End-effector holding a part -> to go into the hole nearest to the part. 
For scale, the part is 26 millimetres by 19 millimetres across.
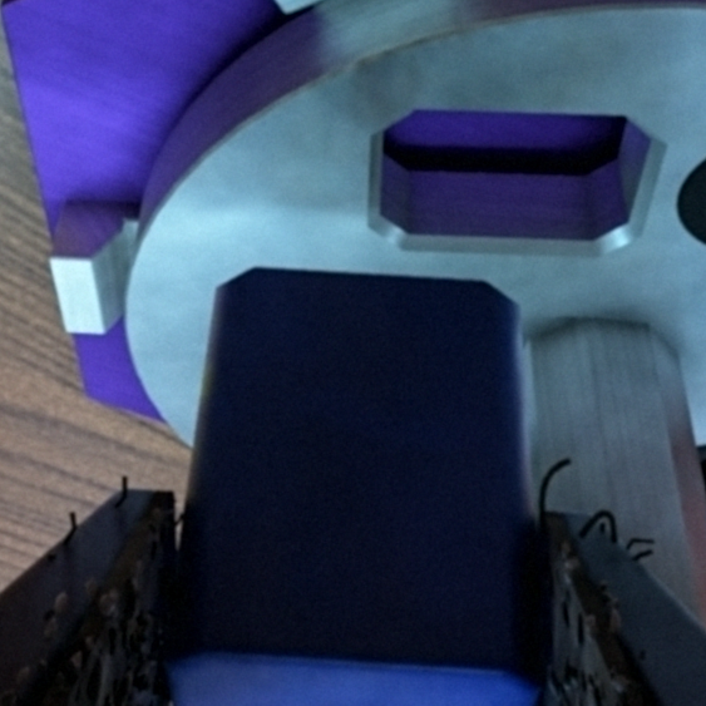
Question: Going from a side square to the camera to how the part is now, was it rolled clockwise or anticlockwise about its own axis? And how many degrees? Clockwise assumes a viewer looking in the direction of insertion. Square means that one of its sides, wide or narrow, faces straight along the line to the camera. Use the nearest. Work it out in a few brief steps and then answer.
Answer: Across its leading end, its midline runs from (220, 320) to (509, 337)
Square to the camera, that would run from (220, 321) to (509, 335)
So it's rolled about 1° clockwise
=> Clockwise, 1°
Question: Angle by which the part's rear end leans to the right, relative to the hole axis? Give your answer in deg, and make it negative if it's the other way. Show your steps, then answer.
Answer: Leading end at (364, 328)
30 mm back along its center line: (350, 685)
If it were straight, that would be at (355, 683)
The difference has a component of 5.6 px to the left
At about 13.87 px/mm, that's 5.6 / 13.87 = 0.4 mm
Its rear end leans asin(0.4 / 30) = 1° that way, so its leading end points to the right
=> -1
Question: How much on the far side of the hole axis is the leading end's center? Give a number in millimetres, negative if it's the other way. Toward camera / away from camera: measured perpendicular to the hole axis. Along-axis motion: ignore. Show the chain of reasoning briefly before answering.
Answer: Leading end at (364, 328), hole at (510, 187)
Gap along the axis ≈ 21.2 mm
Pushed straight in, it lands at (368, 153)
Its miss has a component of 38.1 px nearer to the camera
Scale that way ≈ 6.39 px/mm
Offset = 38.1 / 6.39 = 6.0 mm
=> -6.0
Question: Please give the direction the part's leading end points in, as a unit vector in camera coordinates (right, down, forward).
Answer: [0.06, -0.70, 0.71]
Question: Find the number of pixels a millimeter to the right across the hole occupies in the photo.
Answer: 9.6
